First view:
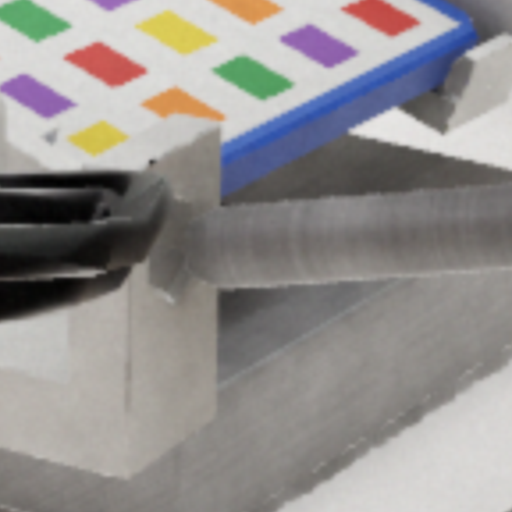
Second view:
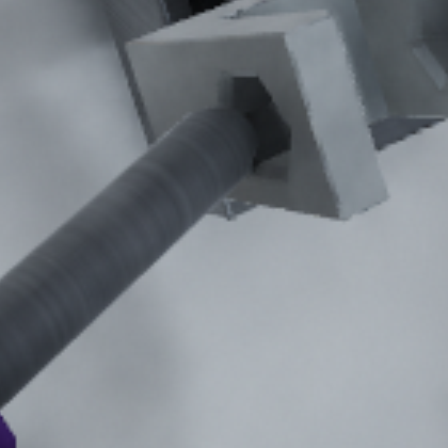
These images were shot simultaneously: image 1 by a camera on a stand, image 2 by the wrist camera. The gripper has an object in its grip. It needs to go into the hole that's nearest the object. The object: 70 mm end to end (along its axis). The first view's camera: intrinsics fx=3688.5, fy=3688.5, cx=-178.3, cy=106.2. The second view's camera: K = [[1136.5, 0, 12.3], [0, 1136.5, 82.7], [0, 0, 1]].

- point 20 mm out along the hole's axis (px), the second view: (73, 202)
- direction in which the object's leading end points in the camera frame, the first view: [-0.91, 0.09, 0.41]
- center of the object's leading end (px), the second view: (234, 128)
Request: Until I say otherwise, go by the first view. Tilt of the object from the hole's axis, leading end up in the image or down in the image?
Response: down
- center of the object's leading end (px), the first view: (191, 250)
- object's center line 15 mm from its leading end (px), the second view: (133, 221)
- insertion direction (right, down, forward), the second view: [0.88, -0.34, 0.33]
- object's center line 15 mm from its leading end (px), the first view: (340, 239)
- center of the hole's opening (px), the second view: (252, 124)
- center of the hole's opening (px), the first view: (176, 243)
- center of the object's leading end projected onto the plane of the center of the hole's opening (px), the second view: (250, 121)
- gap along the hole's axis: 2 mm
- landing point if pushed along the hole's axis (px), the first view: (175, 246)
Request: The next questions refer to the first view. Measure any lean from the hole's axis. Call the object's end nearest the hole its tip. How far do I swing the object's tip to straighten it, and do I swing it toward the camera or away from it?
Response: 7°, away from the camera
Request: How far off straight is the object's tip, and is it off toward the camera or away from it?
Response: 7°, toward the camera
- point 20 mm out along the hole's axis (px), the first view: (361, 284)
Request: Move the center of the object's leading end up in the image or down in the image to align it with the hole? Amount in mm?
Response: 0 mm
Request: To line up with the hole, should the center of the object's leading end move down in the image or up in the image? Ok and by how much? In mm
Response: 0 mm
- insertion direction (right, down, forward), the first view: [-0.82, -0.17, 0.54]
